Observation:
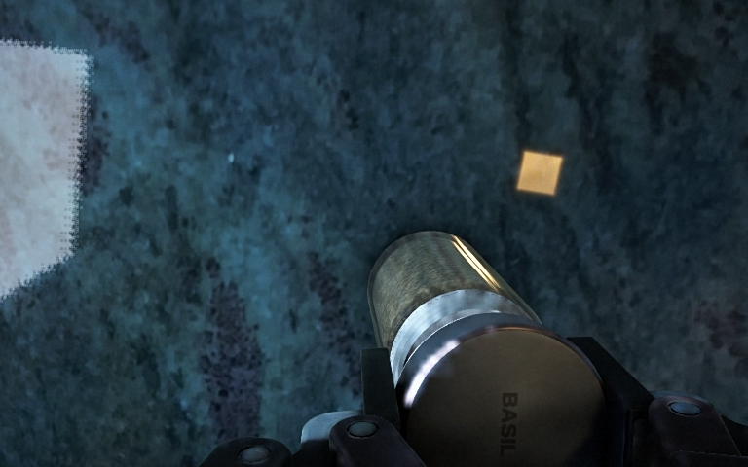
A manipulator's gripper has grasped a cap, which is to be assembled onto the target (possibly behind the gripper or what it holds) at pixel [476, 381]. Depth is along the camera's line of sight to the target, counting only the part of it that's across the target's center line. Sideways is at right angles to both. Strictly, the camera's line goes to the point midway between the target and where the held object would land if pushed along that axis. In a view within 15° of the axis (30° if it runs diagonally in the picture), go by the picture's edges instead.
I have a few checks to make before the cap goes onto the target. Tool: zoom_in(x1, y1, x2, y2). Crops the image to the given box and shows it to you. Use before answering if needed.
zoom_in(290, 117, 640, 467)
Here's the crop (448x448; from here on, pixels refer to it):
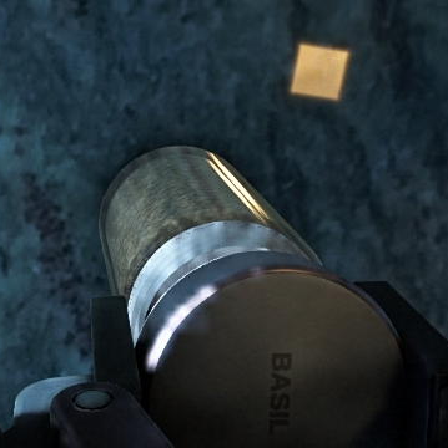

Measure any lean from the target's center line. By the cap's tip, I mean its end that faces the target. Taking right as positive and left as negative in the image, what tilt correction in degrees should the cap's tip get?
4°

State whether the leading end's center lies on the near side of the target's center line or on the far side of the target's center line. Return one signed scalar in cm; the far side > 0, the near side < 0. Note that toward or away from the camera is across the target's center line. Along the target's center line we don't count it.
0.1

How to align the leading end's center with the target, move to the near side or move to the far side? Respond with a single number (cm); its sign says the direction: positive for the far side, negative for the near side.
-0.1

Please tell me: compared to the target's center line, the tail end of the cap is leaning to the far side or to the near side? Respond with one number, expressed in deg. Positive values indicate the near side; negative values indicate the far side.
5

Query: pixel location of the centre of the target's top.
[238, 339]

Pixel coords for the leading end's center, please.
[255, 375]

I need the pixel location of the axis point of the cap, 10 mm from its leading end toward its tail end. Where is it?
[271, 396]

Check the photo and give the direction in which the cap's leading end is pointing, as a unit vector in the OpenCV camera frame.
[-0.09, -0.09, 0.99]

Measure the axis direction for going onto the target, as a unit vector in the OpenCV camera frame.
[-0.06, -0.20, 0.98]

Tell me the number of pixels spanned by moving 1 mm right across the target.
5.3

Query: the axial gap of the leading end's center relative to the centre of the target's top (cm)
1.4 cm

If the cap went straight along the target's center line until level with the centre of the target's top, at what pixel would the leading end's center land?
[238, 341]

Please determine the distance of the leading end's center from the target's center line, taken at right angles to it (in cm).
0.1 cm
